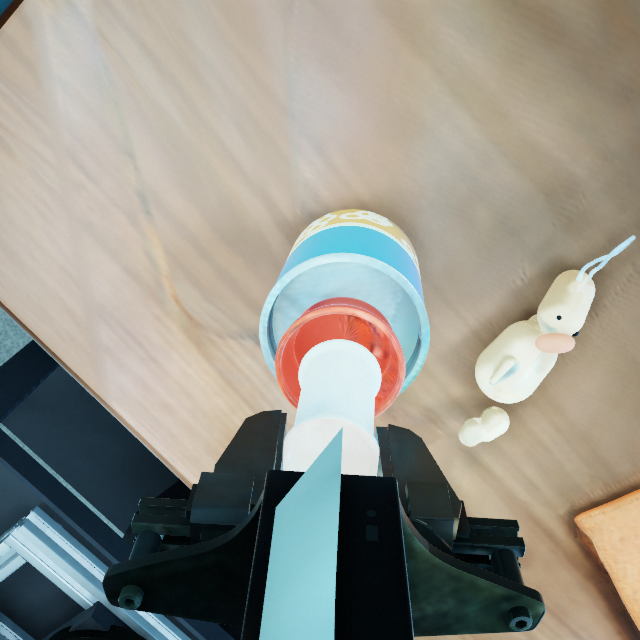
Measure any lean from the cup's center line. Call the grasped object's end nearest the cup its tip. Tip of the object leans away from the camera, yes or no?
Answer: No
